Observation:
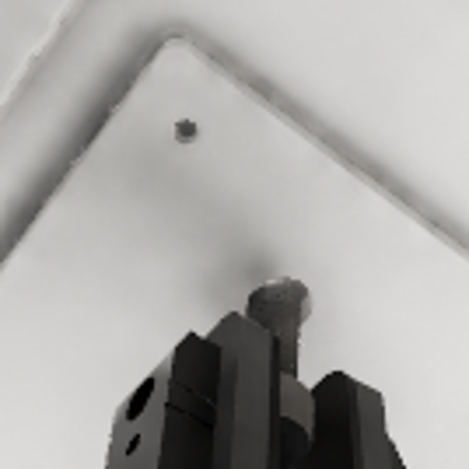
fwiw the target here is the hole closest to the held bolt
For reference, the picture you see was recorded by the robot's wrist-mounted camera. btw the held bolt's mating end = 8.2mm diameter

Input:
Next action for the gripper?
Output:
Swing the held bolt's rear end 21° nearer to the camera, pivoting on its leading end. Shift the held bolt 1.5 mm to the right and 2.7 mm further from the camera. Then guide it straight in.
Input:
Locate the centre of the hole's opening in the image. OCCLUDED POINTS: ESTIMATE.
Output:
(283, 303)
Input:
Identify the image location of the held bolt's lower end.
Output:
(273, 302)
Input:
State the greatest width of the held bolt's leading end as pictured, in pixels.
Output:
54 px
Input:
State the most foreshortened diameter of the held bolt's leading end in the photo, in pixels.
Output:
39 px
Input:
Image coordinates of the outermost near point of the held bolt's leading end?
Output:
(274, 282)
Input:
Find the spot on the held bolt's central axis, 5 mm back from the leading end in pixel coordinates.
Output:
(272, 325)
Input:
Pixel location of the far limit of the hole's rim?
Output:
(282, 329)
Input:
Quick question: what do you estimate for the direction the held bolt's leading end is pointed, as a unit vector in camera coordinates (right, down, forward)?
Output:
[0.07, -0.54, 0.84]
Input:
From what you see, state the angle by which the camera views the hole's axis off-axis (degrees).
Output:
22°
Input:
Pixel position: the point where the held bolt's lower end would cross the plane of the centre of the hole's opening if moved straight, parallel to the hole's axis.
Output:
(274, 287)
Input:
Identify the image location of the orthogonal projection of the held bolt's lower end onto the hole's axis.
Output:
(283, 318)
